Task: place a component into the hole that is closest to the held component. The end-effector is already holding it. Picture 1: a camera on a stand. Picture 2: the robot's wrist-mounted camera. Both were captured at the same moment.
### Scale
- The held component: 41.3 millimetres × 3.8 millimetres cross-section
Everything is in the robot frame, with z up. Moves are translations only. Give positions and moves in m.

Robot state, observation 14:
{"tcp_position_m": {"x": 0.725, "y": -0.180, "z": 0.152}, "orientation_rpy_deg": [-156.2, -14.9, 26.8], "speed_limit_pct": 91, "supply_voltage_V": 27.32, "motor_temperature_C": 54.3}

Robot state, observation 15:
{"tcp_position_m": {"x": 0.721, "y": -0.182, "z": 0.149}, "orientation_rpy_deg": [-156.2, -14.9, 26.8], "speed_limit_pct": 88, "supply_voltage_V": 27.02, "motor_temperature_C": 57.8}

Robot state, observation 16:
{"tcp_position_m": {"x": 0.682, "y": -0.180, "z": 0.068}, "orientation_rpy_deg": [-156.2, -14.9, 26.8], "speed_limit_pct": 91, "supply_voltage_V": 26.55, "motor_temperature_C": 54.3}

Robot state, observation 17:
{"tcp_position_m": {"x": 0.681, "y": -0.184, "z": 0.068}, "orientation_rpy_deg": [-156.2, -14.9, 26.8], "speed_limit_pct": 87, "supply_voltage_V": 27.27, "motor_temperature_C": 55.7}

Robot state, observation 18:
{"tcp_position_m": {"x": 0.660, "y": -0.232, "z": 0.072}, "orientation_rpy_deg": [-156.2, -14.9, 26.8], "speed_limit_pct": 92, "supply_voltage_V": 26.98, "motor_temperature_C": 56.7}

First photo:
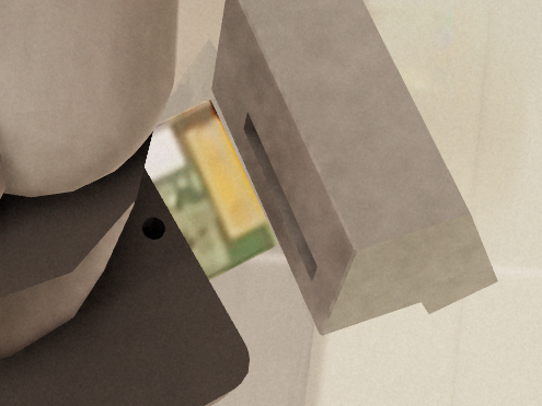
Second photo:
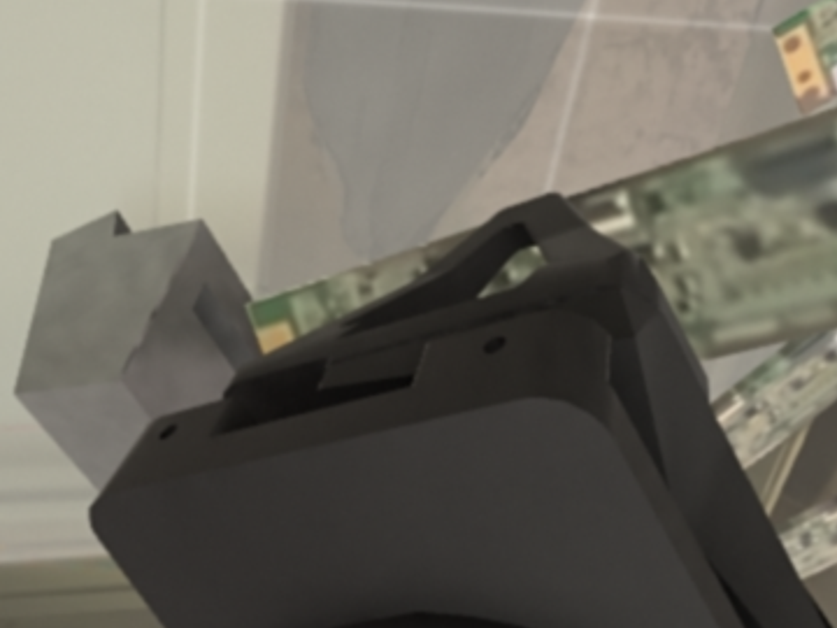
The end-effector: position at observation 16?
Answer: {"x": 0.682, "y": -0.180, "z": 0.068}
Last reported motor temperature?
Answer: 56.7 C
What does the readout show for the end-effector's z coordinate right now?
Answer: 0.072 m
